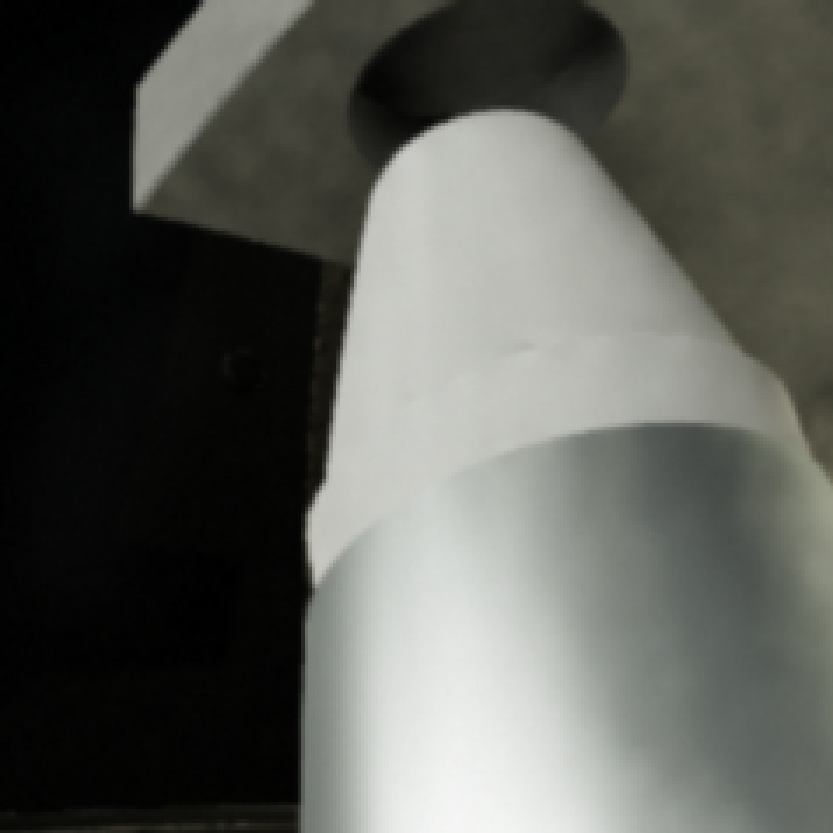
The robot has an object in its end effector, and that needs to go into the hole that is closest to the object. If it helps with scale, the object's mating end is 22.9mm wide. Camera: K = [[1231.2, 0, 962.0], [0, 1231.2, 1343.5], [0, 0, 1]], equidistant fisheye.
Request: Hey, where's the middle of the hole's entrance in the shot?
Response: (488, 94)
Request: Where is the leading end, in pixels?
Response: (475, 168)
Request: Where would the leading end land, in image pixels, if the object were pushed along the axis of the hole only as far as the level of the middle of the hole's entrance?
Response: (466, 125)
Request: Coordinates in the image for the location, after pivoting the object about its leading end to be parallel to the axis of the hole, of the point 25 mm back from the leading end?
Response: (518, 362)
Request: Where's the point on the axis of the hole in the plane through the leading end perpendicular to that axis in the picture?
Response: (498, 136)
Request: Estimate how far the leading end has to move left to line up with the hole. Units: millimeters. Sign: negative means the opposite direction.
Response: -2
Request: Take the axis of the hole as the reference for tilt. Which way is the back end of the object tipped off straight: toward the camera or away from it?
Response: The back end is tipped away from the camera.
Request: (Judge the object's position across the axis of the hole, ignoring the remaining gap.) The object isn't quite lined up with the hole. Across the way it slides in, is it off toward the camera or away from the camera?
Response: away
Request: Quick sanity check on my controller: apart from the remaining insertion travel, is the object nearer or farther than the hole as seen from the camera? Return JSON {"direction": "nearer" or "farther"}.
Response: {"direction": "farther"}
